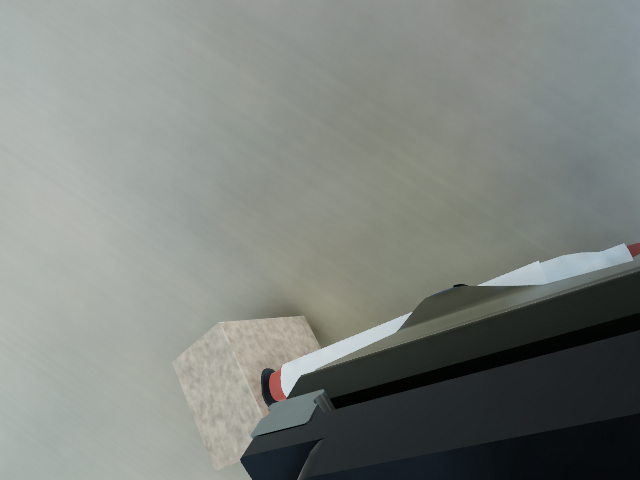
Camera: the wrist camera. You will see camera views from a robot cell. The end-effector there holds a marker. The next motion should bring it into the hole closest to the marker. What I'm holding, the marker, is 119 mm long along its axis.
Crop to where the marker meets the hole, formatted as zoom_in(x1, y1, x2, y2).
zoom_in(230, 360, 330, 460)
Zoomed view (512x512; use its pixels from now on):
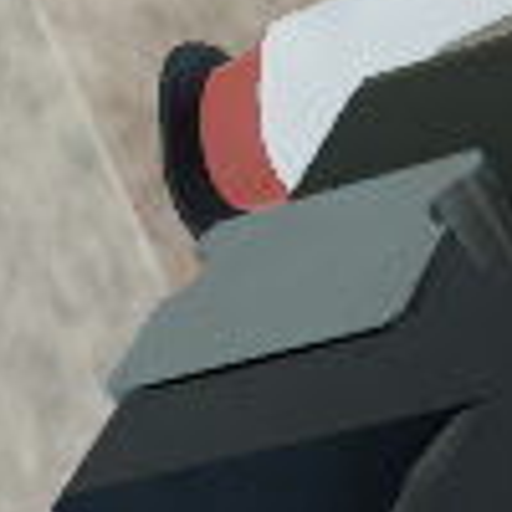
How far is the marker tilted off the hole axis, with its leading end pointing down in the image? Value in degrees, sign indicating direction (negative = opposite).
-12
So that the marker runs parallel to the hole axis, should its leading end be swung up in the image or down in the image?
Down
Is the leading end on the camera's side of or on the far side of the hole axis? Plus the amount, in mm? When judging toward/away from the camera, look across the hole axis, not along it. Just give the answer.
Camera's side, 6 mm
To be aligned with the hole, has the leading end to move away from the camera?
Yes
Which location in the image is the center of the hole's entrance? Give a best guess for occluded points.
[241, 160]
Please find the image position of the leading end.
[236, 144]
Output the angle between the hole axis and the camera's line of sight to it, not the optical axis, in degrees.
53°
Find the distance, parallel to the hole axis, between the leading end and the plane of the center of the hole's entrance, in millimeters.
5 mm
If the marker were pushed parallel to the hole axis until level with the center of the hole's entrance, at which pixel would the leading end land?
[186, 180]
